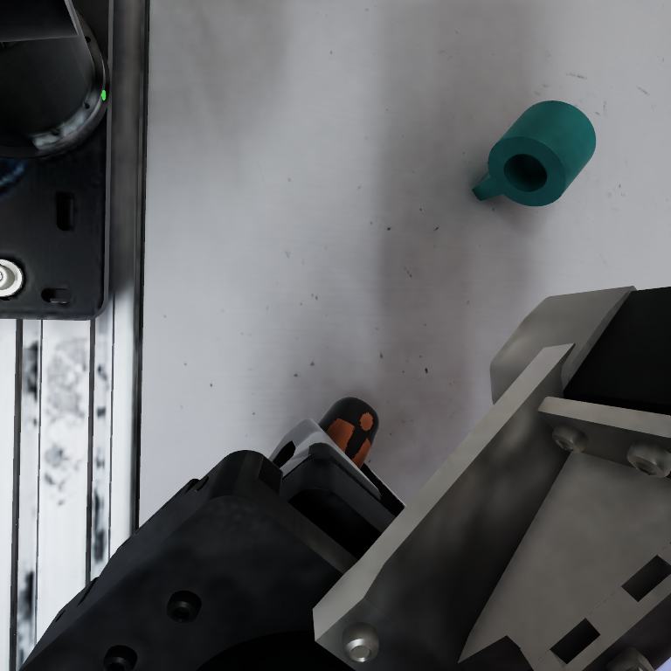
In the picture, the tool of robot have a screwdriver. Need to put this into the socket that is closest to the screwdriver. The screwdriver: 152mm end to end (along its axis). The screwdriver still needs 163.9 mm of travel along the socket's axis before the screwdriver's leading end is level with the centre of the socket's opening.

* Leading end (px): (360, 407)
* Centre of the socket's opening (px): (524, 173)
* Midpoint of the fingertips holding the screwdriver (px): (325, 452)
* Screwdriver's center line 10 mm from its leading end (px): (350, 425)
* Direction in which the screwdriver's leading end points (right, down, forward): [0.48, -0.67, 0.56]
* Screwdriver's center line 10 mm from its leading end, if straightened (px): (346, 424)
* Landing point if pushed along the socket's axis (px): (557, 168)

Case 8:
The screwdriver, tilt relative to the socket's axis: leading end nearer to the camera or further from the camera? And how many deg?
Further, 21°

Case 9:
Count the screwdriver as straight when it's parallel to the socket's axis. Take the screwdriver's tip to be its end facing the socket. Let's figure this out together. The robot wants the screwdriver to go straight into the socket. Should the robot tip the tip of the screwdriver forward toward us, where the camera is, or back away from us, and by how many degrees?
Forward toward us, 21 degrees.

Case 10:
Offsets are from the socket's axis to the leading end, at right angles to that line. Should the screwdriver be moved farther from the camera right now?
Yes

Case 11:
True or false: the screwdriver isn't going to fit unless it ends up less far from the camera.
False

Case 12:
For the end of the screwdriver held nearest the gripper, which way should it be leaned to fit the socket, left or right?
left

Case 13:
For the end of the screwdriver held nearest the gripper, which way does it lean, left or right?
right

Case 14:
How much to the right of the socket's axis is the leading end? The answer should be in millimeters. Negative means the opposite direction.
12
